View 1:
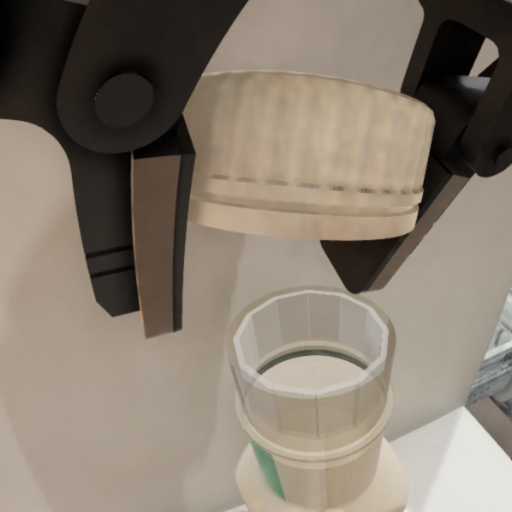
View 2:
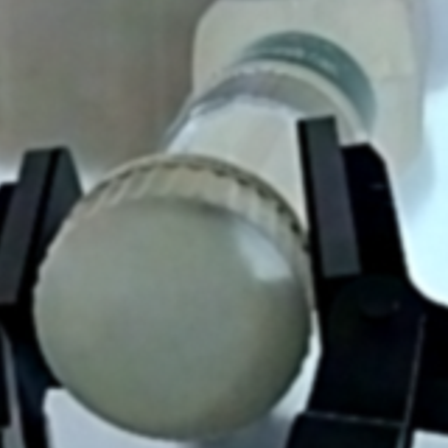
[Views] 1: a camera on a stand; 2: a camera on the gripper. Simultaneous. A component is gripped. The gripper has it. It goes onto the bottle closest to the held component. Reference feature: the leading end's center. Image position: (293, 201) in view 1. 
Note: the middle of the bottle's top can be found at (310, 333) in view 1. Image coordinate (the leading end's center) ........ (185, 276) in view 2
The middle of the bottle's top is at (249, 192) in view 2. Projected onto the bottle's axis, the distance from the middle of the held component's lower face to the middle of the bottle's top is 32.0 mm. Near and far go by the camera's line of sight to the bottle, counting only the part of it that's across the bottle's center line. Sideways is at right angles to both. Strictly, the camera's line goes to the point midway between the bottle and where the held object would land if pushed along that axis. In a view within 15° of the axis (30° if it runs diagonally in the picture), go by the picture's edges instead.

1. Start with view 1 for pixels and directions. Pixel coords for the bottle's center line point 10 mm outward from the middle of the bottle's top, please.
(309, 297)
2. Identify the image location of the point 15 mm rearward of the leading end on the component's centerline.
(304, 114)
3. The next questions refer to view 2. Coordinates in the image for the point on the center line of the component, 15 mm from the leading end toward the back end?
(173, 316)
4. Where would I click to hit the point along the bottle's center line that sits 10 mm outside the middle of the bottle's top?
(237, 213)
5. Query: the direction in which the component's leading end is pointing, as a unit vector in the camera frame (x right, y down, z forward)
[0.12, -0.20, 0.97]
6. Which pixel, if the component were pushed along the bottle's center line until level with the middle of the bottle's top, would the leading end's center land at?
(232, 201)
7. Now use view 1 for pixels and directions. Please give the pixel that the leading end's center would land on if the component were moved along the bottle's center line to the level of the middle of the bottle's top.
(300, 343)
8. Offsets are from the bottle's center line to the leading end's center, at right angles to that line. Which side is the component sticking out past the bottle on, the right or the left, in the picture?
left
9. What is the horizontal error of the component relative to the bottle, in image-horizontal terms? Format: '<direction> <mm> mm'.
left 3 mm
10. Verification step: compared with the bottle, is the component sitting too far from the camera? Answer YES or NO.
NO
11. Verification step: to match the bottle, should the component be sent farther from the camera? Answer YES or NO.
YES
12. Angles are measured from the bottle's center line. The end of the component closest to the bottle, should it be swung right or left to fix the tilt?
It should be swung right.
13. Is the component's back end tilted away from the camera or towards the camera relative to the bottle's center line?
away
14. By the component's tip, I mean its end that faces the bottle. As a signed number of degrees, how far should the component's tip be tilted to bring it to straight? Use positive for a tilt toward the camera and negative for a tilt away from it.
-7°
